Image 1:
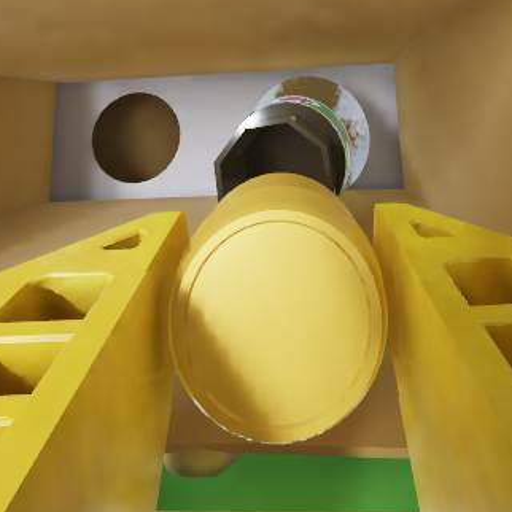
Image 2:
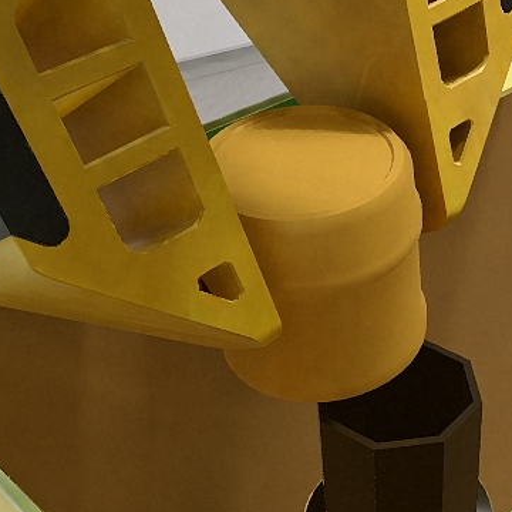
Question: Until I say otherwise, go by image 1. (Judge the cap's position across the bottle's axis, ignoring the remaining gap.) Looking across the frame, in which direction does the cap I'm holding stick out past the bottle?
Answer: To the right.

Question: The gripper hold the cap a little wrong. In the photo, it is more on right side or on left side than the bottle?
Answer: Right side

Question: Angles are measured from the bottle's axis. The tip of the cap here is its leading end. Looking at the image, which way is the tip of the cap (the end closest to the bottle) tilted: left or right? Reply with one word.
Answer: left

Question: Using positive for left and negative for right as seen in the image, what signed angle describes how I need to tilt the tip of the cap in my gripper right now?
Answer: -6°

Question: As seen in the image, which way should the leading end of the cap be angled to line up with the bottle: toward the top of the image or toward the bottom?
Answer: top

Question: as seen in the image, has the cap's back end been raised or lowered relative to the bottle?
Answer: it's been raised.

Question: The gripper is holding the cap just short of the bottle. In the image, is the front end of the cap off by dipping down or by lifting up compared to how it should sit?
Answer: down

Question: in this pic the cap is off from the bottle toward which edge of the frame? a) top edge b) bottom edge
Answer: b
